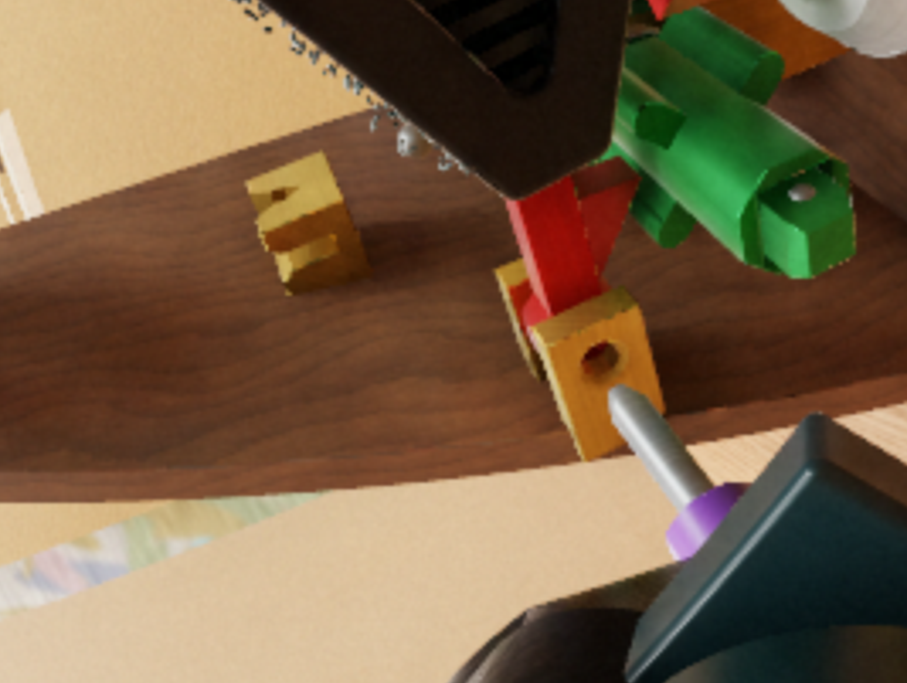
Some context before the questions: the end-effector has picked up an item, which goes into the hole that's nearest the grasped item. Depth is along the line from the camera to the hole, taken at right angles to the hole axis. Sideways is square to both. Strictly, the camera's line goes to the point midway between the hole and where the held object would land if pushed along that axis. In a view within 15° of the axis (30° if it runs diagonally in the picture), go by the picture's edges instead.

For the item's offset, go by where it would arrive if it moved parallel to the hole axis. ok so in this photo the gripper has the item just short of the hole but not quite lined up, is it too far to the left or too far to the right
too far to the left
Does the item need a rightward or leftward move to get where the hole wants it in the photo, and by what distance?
Rightward, 1.0 mm
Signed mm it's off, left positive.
1.0 mm
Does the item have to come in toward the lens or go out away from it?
out
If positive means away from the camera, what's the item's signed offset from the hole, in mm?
-5.8 mm
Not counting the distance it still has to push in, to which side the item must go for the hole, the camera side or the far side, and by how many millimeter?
To the far side, 5.8 mm.
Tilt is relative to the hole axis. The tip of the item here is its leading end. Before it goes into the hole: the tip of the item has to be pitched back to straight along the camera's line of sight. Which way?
Away from the lens
